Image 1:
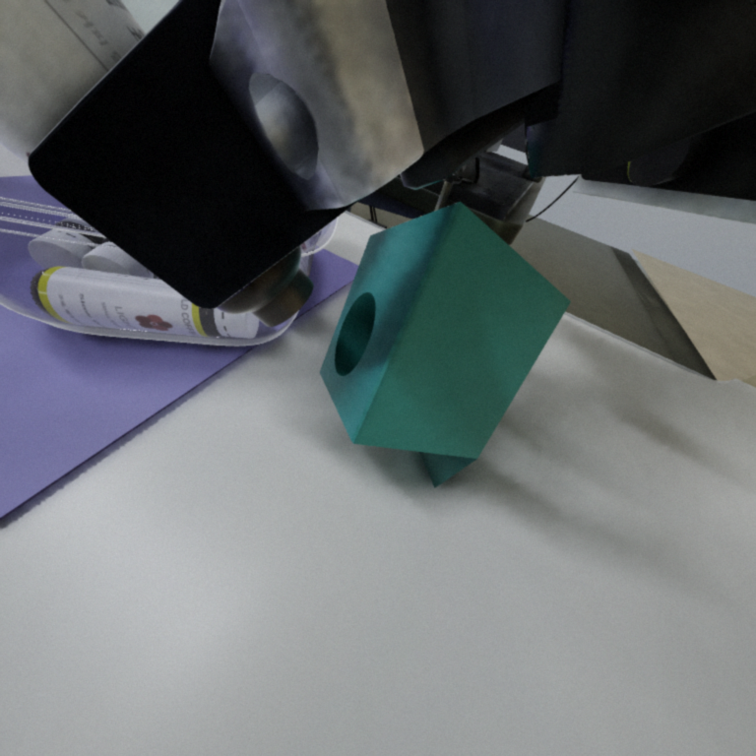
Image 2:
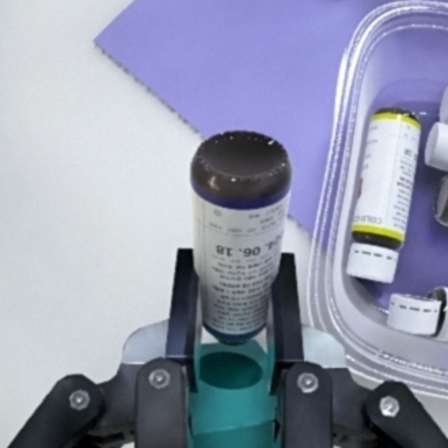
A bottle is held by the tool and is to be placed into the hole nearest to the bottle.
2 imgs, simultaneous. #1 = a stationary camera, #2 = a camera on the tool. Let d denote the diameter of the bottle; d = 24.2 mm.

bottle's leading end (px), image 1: (288, 302)
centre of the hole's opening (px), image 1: (352, 334)
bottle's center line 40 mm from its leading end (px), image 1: (65, 78)
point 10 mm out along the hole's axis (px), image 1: (320, 322)
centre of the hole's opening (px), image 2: (228, 369)
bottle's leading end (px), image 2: (233, 326)
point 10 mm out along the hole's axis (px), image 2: (230, 346)
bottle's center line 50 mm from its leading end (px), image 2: (238, 217)
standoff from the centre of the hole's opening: 19 mm
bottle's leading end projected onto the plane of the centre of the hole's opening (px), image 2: (228, 372)
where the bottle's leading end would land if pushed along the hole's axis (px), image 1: (355, 328)
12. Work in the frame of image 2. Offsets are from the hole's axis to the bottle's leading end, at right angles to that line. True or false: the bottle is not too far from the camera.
True
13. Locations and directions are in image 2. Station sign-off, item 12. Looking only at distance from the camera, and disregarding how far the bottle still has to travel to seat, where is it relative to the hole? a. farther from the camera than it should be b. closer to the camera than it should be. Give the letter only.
b
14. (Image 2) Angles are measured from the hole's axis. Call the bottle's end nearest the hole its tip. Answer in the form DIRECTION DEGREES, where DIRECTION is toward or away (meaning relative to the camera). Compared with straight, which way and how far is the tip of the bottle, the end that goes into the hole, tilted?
away 29
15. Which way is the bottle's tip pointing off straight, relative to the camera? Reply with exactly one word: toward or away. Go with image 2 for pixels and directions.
away
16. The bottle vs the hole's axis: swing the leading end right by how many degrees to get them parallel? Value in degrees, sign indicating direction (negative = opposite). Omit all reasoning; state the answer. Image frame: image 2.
-2
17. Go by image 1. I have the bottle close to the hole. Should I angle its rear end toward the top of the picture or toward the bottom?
Bottom
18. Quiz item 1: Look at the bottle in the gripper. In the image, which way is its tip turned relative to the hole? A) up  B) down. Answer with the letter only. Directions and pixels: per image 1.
B
